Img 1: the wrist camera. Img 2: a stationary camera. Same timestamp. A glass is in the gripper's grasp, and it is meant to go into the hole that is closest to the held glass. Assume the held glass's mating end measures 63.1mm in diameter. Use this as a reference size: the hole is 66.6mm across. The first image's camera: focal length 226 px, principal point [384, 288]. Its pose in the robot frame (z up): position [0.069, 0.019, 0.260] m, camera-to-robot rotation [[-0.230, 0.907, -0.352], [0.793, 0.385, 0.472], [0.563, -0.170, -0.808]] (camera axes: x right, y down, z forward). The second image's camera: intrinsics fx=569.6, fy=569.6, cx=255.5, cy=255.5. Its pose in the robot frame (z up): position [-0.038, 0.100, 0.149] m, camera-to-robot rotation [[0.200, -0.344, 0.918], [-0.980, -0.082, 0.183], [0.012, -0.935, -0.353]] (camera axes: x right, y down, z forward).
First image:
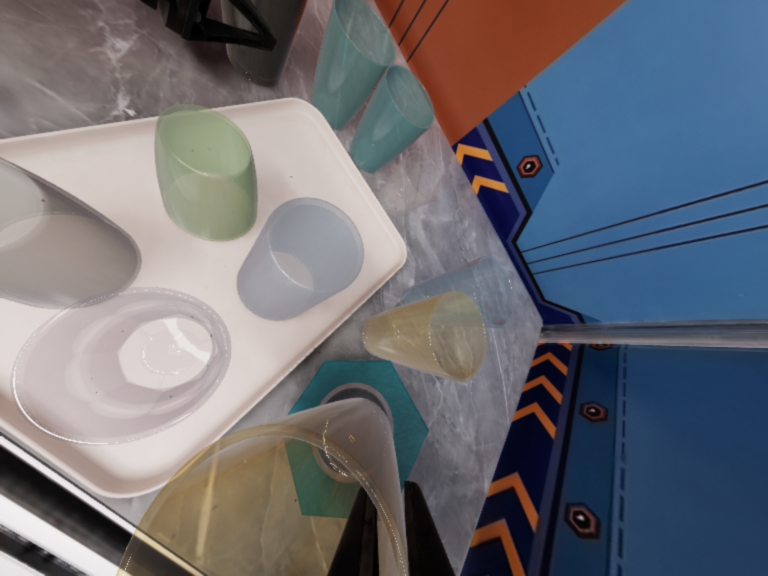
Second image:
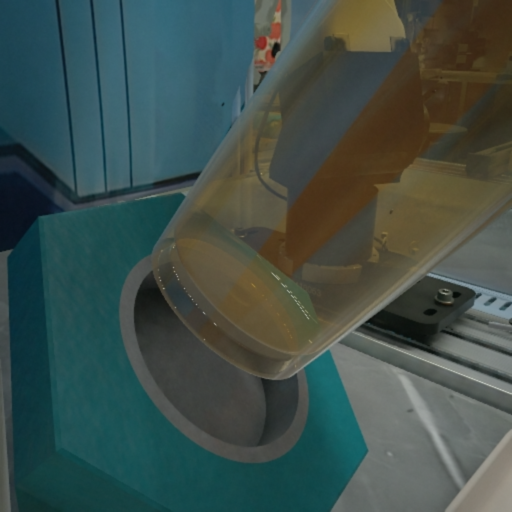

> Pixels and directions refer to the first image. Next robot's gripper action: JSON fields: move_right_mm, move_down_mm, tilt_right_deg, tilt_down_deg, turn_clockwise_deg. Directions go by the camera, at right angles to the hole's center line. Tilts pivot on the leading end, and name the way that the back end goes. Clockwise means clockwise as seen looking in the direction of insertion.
{"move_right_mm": -7.3, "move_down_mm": -5.5, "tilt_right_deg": -1, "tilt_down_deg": -13, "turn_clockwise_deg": 0}
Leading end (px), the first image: [357, 435]
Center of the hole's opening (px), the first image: [351, 427]
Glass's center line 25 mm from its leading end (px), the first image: [350, 446]
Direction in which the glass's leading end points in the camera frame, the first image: [0.09, 0.30, 0.95]
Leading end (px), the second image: [227, 306]
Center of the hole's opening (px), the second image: [223, 346]
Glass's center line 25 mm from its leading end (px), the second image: [278, 251]
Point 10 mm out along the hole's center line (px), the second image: [243, 330]
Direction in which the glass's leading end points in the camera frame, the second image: [-0.64, 0.70, 0.31]
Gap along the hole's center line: 9.6 mm
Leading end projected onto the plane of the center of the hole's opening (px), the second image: [208, 322]
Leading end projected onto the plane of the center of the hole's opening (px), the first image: [359, 435]

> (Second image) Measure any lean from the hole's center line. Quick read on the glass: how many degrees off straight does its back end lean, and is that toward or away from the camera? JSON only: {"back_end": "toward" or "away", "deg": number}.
{"back_end": "away", "deg": 11.4}

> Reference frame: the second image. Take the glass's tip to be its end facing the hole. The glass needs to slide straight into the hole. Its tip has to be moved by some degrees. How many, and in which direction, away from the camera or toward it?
11.4 degrees, away from the camera.
